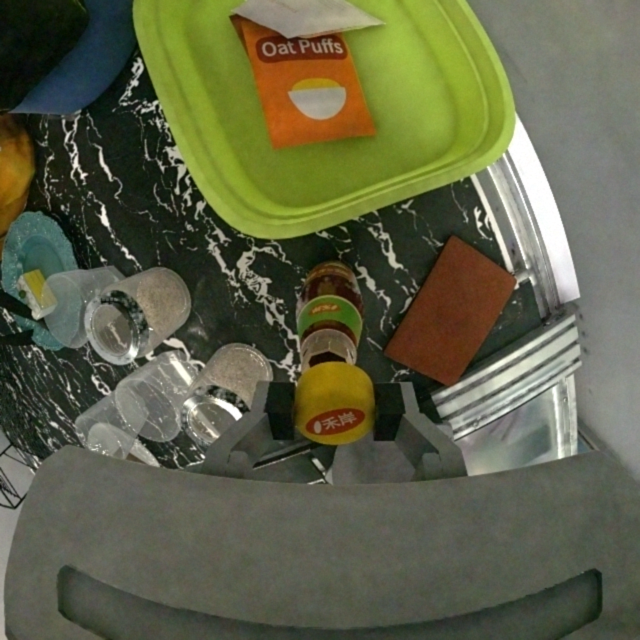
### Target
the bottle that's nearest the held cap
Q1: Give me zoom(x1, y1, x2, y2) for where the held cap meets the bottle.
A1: zoom(250, 320, 420, 490)
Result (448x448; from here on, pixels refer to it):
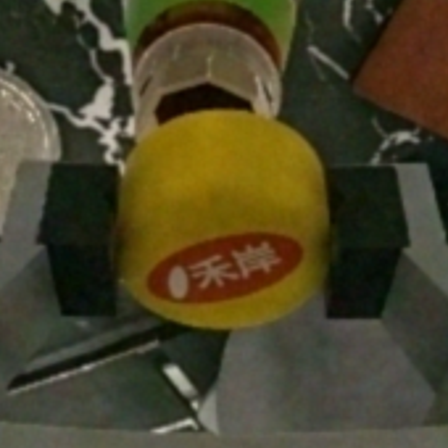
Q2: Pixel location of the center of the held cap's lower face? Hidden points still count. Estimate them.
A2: (222, 187)
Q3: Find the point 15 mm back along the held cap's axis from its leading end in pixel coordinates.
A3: (223, 259)
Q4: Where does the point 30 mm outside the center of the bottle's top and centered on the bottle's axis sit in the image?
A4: (198, 231)
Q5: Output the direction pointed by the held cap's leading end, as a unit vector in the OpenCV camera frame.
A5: [0.03, -0.50, 0.86]
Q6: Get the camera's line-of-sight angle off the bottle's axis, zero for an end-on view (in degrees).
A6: 29°
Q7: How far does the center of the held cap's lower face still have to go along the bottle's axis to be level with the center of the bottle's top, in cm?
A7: 2.54 cm
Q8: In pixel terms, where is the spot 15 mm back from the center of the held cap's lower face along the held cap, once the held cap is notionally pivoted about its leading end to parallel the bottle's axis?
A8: (222, 244)
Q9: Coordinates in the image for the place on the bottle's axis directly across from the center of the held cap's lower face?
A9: (198, 214)
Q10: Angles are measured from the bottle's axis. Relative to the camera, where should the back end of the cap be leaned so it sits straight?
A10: Toward the camera
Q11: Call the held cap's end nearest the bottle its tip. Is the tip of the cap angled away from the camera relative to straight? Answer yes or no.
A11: no
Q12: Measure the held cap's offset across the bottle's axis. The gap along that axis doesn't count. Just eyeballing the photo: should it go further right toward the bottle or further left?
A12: It should go further left.
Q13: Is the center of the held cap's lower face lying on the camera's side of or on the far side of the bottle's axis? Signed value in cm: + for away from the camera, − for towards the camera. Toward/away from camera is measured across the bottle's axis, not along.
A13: -0.52
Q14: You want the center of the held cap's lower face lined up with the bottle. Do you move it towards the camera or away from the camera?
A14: away
